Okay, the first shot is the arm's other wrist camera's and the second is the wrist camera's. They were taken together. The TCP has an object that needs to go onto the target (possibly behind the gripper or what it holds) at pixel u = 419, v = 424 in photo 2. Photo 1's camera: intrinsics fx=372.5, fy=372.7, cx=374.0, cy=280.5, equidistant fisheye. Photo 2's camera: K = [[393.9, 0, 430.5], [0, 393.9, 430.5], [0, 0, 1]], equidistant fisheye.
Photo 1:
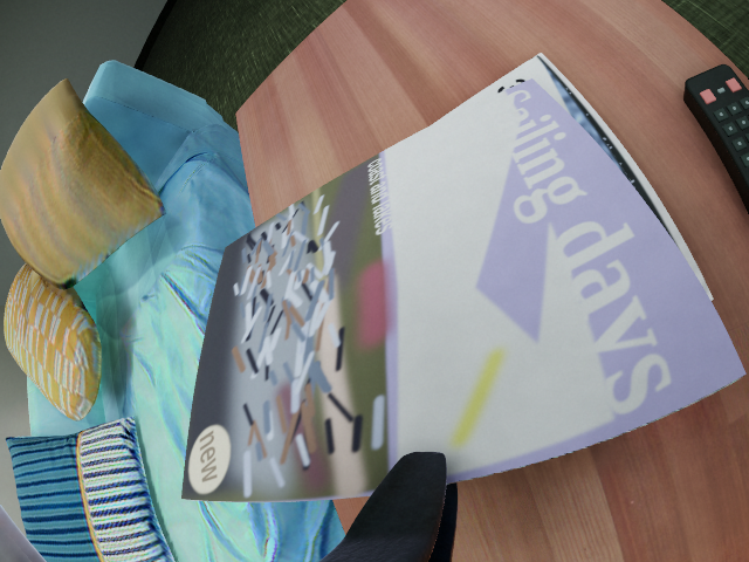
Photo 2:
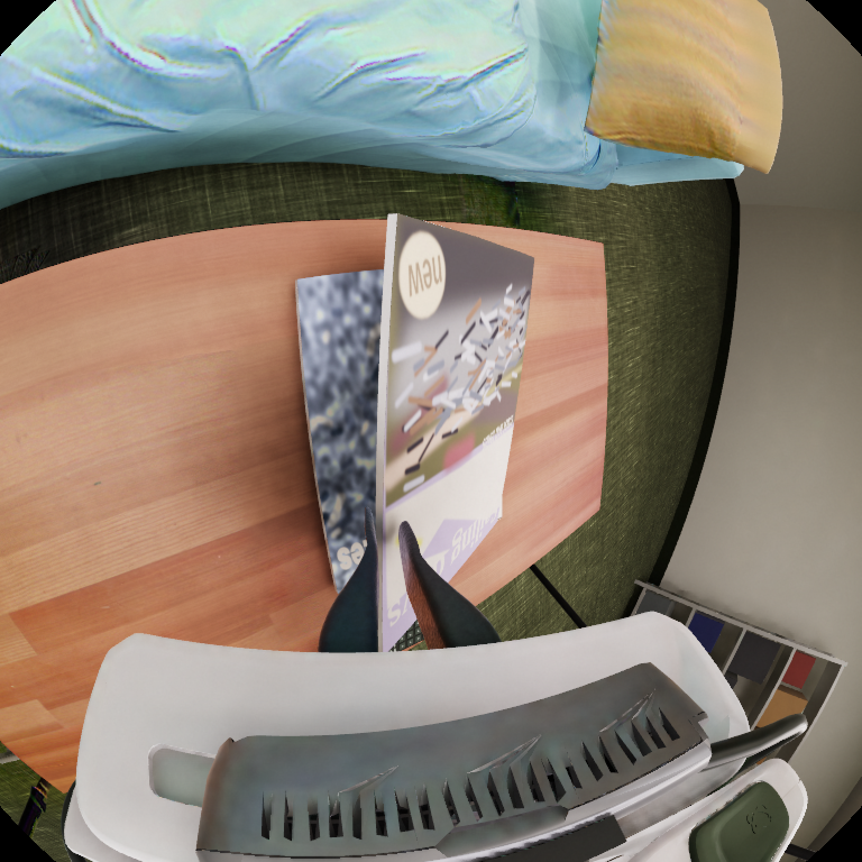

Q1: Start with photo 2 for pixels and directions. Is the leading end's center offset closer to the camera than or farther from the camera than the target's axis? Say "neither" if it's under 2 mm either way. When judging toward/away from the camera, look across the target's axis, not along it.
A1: Closer

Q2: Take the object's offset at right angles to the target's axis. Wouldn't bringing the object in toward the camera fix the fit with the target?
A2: No

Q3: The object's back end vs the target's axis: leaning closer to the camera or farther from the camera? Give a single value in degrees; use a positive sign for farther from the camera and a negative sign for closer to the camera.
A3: 23

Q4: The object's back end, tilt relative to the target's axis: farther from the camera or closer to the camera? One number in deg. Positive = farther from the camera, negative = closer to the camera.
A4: 23

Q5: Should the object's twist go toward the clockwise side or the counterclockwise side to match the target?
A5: counterclockwise
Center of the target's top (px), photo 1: (441, 267)
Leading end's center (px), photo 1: (368, 283)
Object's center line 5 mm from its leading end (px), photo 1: (363, 278)
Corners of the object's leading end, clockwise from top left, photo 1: (229, 248), (534, 85), (740, 377), (188, 502)
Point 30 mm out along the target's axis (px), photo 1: (420, 259)
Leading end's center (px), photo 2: (464, 436)
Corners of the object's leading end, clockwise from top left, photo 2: (385, 213), (530, 256), (492, 520), (377, 653)
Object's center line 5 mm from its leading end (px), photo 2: (471, 438)
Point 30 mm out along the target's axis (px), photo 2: (442, 431)
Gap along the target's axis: 76.3 mm
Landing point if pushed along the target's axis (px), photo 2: (402, 416)
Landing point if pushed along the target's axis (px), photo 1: (437, 298)

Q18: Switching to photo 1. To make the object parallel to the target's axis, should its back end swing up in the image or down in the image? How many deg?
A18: 22 deg down

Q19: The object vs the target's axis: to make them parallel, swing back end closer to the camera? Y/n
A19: Yes
